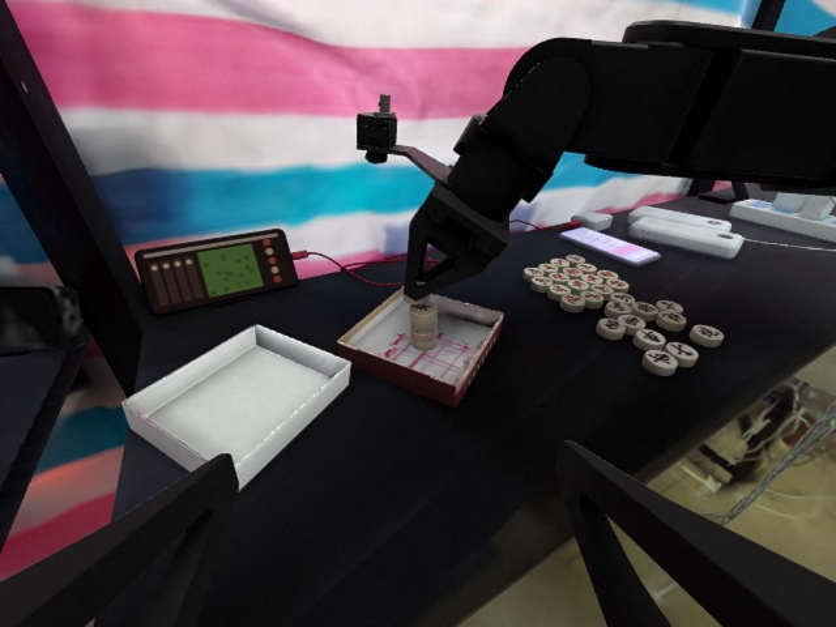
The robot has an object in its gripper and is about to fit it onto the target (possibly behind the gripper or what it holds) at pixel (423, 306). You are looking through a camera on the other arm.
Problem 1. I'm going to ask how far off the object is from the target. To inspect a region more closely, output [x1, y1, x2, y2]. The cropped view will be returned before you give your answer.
[370, 220, 510, 360]
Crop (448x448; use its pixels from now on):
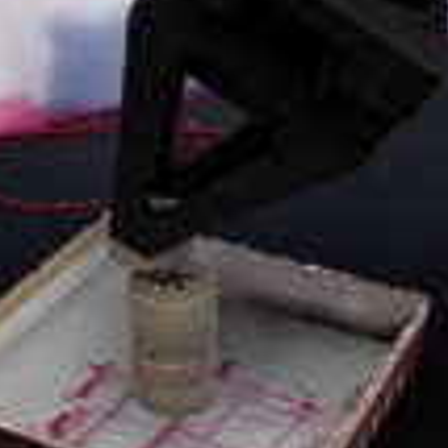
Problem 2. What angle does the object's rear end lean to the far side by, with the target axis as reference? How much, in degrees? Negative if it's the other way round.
0
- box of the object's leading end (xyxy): [106, 225, 195, 270]
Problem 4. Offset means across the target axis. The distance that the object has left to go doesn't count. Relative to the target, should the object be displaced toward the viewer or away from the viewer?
Toward the viewer
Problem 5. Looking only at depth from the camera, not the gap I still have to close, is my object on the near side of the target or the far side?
It's on the far side.
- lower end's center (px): (150, 247)
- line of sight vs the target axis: 58°
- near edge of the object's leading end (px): (150, 270)
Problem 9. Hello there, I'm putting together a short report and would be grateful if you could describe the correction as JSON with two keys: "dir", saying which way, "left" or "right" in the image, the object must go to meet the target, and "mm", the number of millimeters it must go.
{"dir": "right", "mm": 6.2}
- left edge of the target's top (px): (126, 277)
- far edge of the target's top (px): (171, 255)
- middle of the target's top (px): (171, 277)
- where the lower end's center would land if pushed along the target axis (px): (150, 265)
